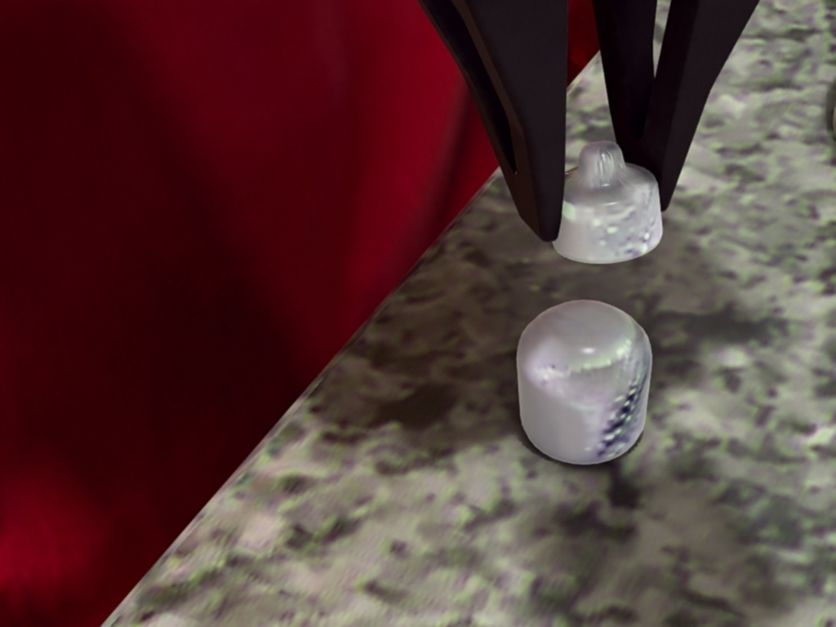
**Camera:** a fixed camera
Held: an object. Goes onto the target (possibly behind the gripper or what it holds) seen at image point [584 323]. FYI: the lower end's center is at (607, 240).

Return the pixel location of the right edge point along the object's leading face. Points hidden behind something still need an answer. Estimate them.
(663, 236)
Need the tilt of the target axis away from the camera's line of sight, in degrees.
48°
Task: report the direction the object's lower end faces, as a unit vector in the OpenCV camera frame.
[0.12, 0.87, 0.48]
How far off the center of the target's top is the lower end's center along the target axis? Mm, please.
23.2 mm
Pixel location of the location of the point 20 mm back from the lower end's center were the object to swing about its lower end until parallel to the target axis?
(609, 161)
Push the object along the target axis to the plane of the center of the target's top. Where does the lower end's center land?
(604, 323)
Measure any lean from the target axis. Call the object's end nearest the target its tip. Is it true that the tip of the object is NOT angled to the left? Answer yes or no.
yes
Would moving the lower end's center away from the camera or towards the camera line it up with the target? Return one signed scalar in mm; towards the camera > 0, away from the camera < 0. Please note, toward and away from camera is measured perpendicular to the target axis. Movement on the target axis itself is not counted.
-0.1
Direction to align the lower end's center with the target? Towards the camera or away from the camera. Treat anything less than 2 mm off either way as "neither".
neither
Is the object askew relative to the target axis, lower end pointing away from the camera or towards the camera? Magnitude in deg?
Towards, 12°
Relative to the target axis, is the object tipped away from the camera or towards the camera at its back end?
Away
